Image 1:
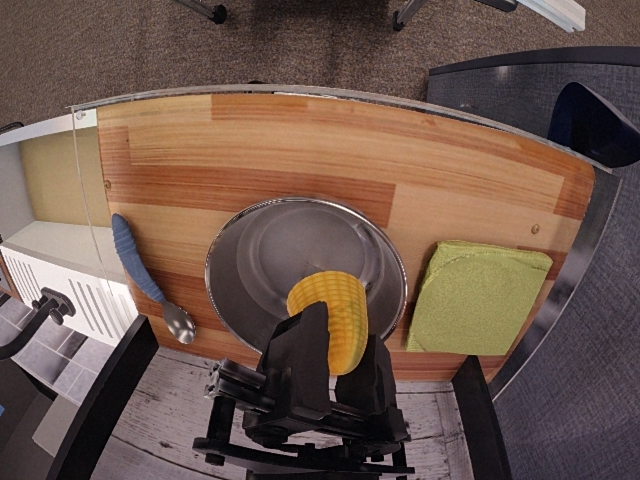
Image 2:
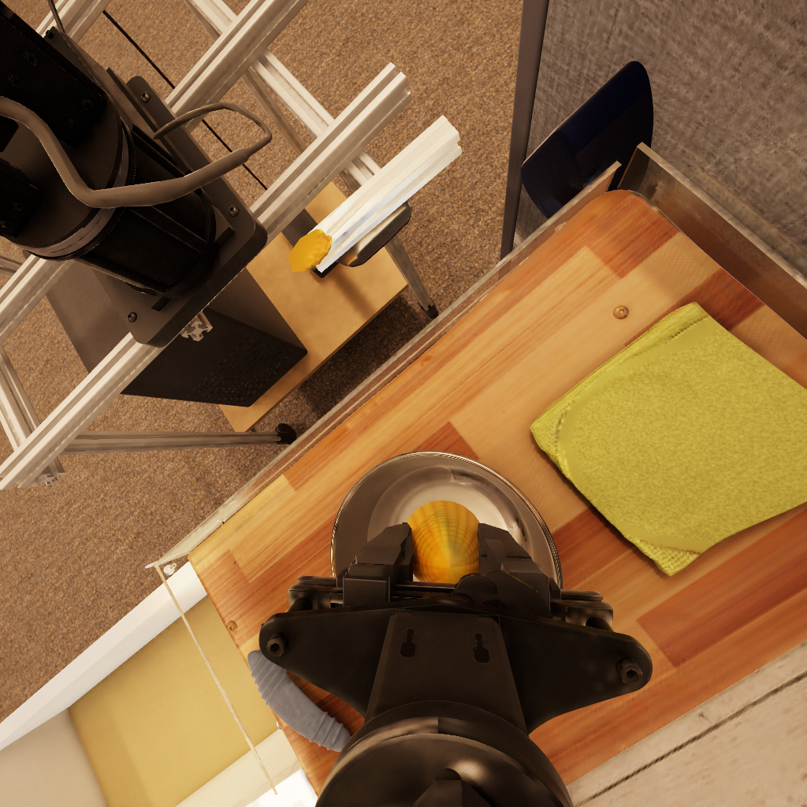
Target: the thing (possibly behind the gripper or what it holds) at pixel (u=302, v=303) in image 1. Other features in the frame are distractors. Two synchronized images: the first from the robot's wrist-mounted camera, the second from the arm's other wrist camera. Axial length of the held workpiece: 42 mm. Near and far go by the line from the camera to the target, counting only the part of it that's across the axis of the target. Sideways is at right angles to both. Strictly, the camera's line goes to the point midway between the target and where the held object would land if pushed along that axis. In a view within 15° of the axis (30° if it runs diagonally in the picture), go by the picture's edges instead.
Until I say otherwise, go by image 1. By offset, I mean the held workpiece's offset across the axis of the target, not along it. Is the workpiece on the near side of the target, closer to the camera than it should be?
Yes
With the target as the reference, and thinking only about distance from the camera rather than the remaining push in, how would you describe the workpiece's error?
Closer to the camera than the target
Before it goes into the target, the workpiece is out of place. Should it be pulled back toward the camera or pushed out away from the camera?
Pushed out
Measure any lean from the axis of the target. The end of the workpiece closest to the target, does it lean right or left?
It leans left.
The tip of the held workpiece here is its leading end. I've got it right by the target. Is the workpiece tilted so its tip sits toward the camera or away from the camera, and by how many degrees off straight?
Tip toward the camera, 3.3°
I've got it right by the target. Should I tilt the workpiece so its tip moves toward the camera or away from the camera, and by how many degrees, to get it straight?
Tip away from the camera, 3.3°
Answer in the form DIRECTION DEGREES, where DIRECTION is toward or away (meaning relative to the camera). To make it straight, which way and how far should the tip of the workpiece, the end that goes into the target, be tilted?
away 3.3
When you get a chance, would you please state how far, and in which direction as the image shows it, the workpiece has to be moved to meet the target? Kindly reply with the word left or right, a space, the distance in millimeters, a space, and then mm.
left 13 mm
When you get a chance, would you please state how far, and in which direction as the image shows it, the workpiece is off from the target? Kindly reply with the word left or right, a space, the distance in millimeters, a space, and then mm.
right 13 mm
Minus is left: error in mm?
13 mm
